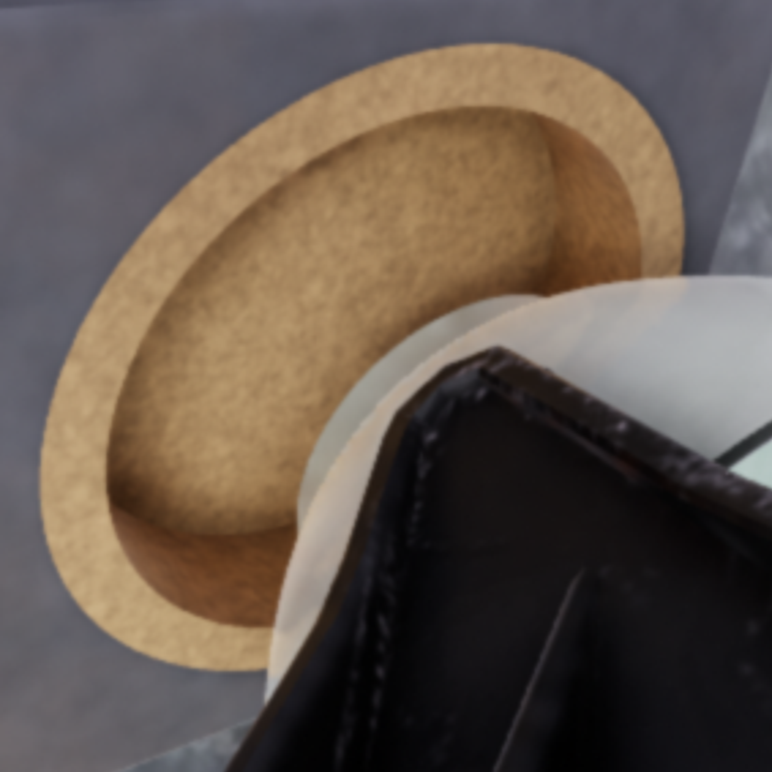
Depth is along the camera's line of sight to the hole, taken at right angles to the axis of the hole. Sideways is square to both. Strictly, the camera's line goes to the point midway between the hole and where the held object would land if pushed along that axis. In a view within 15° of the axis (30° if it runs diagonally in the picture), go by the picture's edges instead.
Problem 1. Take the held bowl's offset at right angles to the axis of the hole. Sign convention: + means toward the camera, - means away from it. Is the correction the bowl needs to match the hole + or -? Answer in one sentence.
The correction is +.
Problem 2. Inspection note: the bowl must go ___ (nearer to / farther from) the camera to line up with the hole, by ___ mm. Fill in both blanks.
Nearer to, 16.8 mm
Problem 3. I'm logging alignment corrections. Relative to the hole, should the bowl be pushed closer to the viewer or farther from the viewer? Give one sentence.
It should be pushed closer to the viewer.
